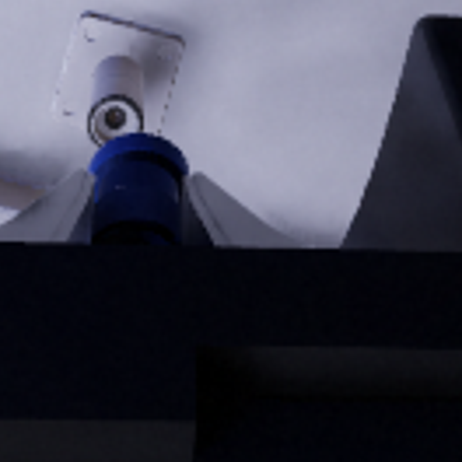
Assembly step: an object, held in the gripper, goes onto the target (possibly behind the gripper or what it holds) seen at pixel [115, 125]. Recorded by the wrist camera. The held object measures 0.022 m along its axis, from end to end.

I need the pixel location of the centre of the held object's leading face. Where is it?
[138, 173]
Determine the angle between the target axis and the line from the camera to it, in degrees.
25
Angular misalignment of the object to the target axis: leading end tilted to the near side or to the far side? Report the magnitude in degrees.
15 deg to the near side
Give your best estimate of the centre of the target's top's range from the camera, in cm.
18.2 cm
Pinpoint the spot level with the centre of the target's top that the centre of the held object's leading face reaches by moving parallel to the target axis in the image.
[139, 127]
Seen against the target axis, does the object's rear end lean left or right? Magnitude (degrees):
1 deg left
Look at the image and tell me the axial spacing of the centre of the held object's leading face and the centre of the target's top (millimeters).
12.9
